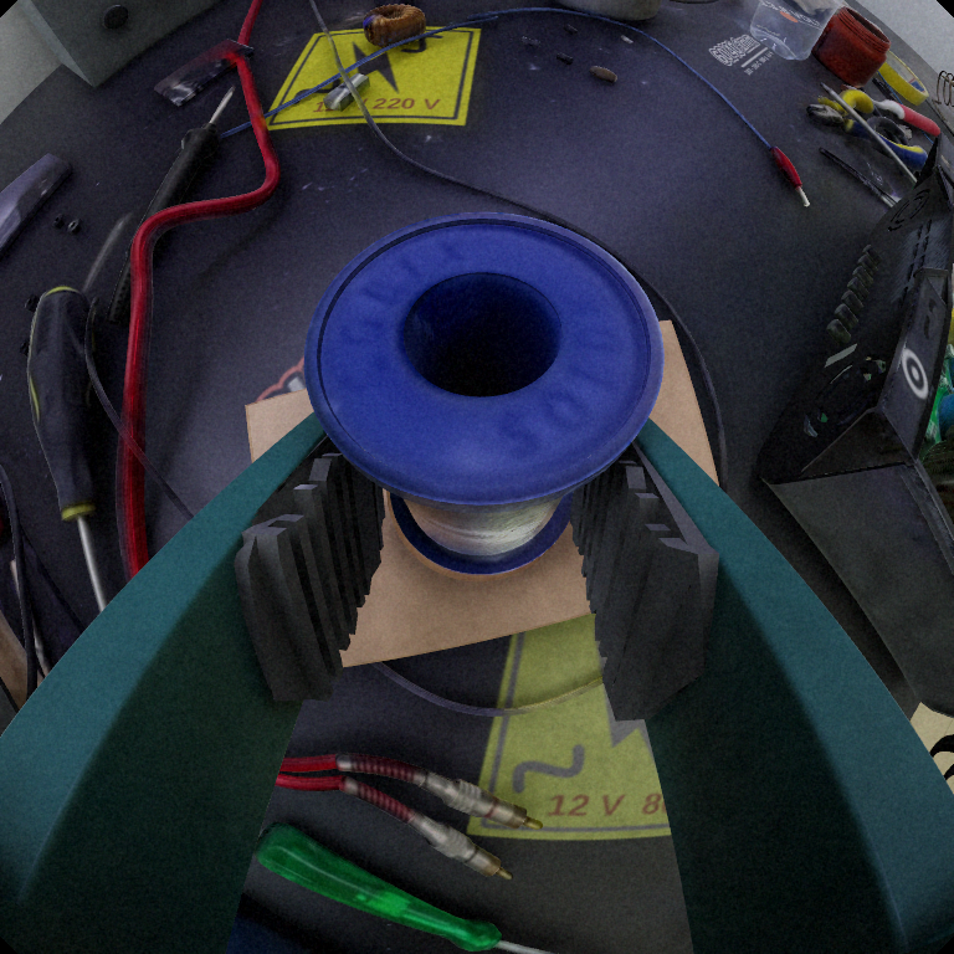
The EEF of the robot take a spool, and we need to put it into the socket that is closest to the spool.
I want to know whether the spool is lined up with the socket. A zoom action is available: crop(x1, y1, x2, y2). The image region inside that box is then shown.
crop(250, 230, 670, 650)
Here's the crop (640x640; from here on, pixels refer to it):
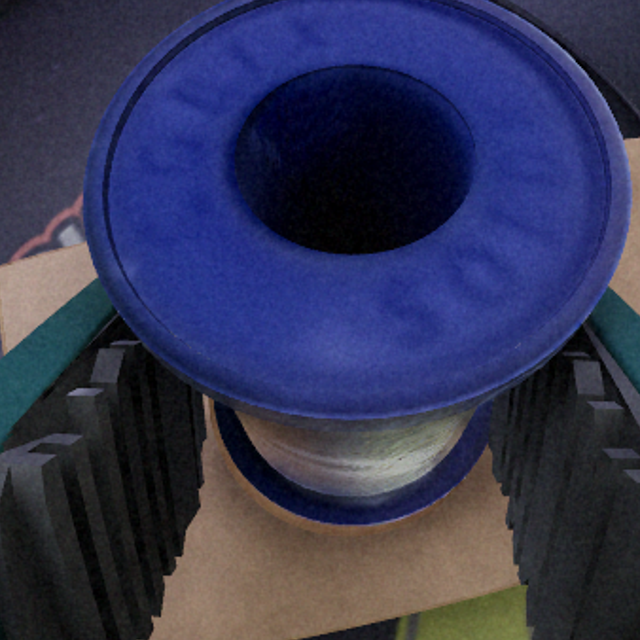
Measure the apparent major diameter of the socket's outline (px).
285 px
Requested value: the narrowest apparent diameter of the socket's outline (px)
281 px
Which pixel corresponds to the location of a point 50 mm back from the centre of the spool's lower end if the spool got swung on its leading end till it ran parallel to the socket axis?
x=394, y=320
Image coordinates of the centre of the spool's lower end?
x=356, y=387
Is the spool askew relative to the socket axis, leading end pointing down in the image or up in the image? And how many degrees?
Down, 14.1 degrees
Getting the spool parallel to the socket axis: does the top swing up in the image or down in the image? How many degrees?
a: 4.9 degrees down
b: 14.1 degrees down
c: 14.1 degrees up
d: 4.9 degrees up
b
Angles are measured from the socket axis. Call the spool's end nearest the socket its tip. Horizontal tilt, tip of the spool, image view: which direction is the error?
Right
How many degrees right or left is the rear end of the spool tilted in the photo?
3.0° left.
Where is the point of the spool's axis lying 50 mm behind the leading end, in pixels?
x=353, y=162
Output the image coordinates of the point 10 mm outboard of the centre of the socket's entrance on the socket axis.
x=355, y=386
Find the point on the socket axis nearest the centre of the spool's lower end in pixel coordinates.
x=355, y=388
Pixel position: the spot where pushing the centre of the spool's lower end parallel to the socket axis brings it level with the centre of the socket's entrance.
x=353, y=392
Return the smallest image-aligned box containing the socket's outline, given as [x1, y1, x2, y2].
[209, 253, 493, 536]
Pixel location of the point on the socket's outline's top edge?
x=352, y=252
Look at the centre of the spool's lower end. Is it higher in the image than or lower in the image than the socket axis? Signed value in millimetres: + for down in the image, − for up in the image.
0
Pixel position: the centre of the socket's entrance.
x=352, y=393
